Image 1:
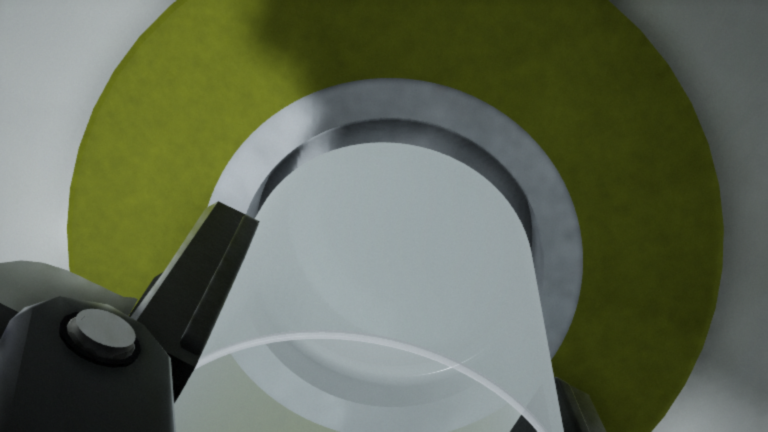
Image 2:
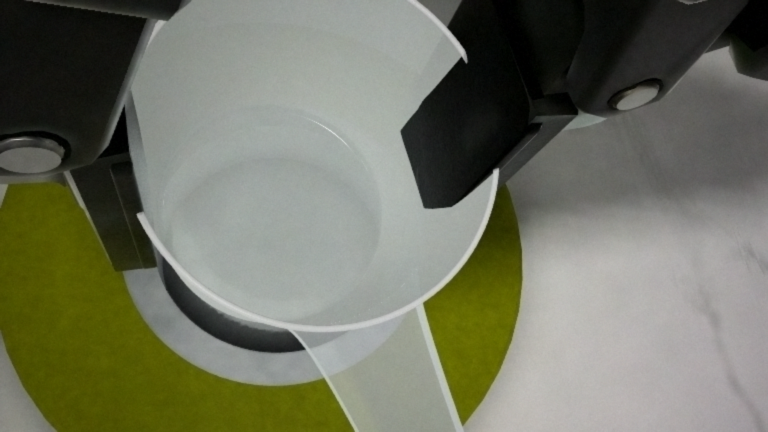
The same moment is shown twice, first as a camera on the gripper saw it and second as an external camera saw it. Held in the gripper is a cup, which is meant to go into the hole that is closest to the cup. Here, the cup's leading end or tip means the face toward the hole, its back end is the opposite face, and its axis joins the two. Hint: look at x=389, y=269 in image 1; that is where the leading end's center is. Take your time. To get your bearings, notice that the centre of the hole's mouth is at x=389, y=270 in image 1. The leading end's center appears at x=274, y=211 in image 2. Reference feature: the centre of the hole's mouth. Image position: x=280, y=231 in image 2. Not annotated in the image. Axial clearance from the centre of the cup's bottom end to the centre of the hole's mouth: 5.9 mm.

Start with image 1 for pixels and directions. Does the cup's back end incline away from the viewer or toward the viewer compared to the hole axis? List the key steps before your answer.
Leading end at x=389, y=269
30 mm back along its center line: x=366, y=400
If it were straight, that would be at x=380, y=356
The difference has a component of 47.7 px away from the viewer
At about 7.53 px/mm, that's 47.7 / 7.53 = 6.3 mm
Its back end leans asin(6.3 / 30) = 12° that way, so its leading end points toward the viewer
Answer: away

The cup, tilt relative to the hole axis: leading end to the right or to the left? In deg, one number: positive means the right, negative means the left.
2
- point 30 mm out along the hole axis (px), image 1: x=381, y=352
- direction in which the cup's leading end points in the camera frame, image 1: [0.10, -0.47, 0.87]
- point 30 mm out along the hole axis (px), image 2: x=289, y=164
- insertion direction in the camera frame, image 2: [-0.20, 0.37, 0.91]
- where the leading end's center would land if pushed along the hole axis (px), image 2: x=273, y=222
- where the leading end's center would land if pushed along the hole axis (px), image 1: x=390, y=256
